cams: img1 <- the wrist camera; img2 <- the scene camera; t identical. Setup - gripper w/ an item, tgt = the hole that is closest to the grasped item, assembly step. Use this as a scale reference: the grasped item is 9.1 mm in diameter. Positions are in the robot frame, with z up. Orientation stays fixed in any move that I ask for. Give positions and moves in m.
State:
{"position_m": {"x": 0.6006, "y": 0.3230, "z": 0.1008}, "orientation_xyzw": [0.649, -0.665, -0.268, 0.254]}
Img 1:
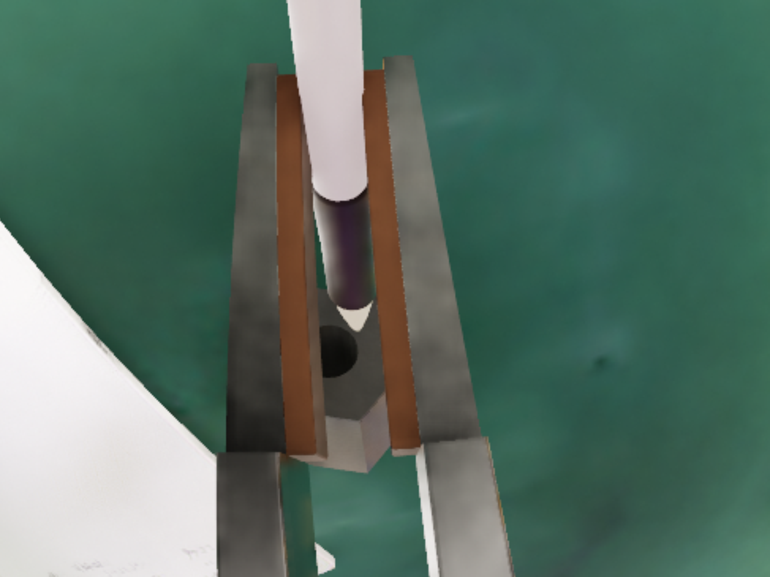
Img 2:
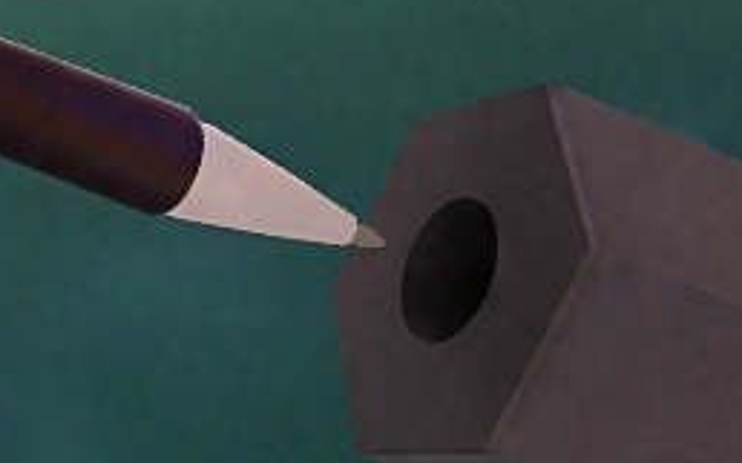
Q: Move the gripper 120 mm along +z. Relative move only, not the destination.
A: {"x": 0.0000, "y": 0.0000, "z": 0.1200}
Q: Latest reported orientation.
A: [0.649, -0.665, -0.268, 0.254]
